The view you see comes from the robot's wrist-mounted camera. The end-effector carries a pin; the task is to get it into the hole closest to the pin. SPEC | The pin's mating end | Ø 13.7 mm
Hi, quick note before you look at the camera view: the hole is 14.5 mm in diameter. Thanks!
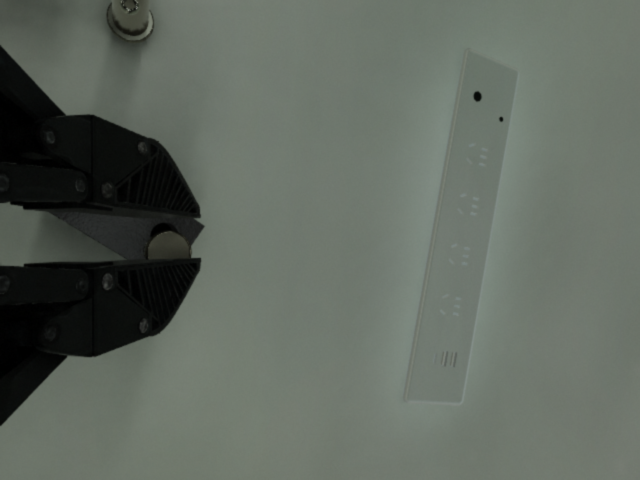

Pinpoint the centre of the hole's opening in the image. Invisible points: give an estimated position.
(164, 236)

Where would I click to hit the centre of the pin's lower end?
(156, 251)

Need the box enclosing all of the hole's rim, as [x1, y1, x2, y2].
[150, 222, 178, 249]

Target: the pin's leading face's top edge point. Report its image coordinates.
(156, 238)

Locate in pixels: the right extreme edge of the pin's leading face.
(170, 250)

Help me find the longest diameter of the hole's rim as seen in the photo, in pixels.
28

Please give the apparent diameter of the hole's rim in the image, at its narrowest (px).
27

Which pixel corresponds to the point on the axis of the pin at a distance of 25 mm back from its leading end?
(160, 251)

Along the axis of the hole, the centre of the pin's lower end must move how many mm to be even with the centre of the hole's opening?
Can't tell exactly when looking along the axis: probably 0 to 15 mm. A side view would settle it.

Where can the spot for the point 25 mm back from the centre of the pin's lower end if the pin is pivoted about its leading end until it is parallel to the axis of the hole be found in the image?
(159, 254)

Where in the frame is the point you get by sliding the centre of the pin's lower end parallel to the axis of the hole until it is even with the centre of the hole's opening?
(156, 250)

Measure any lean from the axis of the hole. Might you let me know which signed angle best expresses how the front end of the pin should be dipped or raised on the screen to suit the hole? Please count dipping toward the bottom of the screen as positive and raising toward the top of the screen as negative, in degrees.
-3.3°

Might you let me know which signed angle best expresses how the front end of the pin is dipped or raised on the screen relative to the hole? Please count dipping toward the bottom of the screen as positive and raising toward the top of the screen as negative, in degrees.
+3.3°

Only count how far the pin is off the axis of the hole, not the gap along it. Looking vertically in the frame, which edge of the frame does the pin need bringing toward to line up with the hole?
The top edge

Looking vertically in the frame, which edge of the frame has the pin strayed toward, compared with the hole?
The bottom edge

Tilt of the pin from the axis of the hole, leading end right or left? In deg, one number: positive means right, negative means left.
-1.2

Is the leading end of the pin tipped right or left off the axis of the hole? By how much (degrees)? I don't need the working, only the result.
1.2° left
